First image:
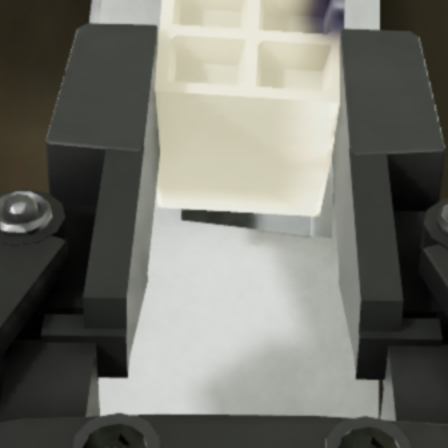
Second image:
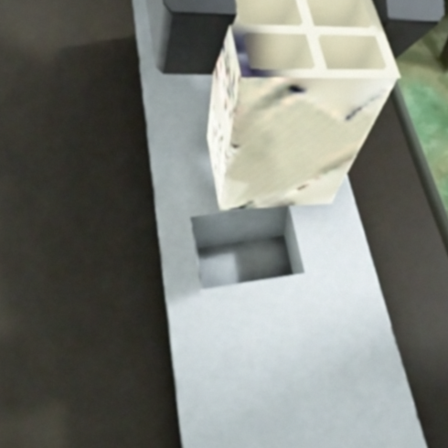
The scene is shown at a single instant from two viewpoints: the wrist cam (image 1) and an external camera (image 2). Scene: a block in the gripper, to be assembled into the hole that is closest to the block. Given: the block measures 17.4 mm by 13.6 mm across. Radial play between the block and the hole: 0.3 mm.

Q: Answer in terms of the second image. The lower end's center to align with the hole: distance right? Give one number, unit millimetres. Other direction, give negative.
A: -3.5

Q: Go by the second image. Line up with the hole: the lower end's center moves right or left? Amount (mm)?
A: Left, 3.5 mm

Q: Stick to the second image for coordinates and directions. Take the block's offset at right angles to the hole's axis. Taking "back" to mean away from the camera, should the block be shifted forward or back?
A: forward

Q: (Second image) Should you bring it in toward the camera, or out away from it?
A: In toward the camera

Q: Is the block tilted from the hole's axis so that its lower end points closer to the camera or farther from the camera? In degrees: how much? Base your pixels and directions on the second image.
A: Closer, 1°

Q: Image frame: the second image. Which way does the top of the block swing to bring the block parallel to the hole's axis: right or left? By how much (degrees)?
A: Left, 8°

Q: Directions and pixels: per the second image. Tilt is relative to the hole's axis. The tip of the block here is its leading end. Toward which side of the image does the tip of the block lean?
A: Left
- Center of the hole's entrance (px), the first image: (259, 175)
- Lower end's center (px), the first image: (241, 155)
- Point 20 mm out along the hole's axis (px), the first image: (296, 93)
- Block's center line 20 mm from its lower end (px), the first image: (250, 57)
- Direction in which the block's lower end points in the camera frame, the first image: [-0.09, 0.49, 0.87]
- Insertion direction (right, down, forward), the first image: [-0.23, 0.46, 0.86]
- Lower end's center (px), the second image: (269, 168)
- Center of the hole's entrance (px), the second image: (246, 244)
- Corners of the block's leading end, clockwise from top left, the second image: (207, 134), (313, 132), (333, 203), (219, 210)
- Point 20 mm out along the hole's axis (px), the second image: (245, 175)
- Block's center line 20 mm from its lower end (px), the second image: (301, 60)
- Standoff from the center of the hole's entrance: 13.8 mm
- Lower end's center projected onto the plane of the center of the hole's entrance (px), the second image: (266, 216)
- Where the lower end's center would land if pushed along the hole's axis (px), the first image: (219, 208)
